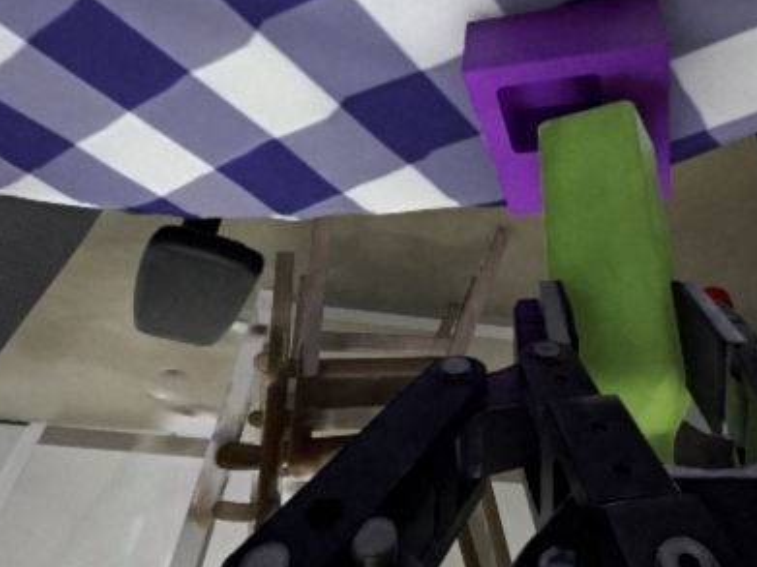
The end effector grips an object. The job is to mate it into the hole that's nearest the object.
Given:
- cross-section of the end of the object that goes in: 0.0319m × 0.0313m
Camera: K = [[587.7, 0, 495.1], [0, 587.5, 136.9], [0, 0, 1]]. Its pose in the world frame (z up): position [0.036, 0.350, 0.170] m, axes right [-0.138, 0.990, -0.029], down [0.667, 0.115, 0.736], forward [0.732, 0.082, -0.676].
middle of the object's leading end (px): (596, 131)
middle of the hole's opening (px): (553, 116)
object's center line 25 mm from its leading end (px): (604, 198)
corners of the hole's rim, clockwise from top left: (493, 87), (599, 72), (608, 142), (513, 154)
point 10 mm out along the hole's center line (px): (554, 137)
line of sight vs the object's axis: 59°
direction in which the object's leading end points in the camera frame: [-0.02, -0.85, 0.52]
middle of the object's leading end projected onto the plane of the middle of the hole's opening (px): (594, 116)

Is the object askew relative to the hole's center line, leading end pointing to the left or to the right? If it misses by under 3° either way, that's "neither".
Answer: neither

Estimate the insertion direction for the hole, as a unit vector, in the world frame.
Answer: [0.00, 0.00, -1.00]

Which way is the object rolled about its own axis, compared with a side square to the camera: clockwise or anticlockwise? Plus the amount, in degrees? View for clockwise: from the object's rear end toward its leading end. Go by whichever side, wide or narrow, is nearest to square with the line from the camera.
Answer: anticlockwise, 14°

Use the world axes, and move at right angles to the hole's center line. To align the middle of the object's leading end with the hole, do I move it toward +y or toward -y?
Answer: -y

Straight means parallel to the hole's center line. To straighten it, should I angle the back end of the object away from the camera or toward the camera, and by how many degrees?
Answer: Toward the camera, 11 degrees

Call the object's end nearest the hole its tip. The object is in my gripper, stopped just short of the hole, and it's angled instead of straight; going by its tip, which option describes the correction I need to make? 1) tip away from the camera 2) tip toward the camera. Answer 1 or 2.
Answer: 1

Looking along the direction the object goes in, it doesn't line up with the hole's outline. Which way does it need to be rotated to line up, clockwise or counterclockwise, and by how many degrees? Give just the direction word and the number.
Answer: clockwise 13

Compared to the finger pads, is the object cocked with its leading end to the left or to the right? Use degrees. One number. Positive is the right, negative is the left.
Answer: -1

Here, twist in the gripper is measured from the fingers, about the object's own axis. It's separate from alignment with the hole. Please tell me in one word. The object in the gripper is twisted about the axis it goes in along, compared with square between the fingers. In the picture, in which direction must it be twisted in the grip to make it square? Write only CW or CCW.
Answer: CW

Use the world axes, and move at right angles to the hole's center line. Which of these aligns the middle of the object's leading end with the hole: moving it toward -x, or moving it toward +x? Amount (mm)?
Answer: +x, 2.1 mm

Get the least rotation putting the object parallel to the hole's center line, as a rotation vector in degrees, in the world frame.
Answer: [4, -11, 0]
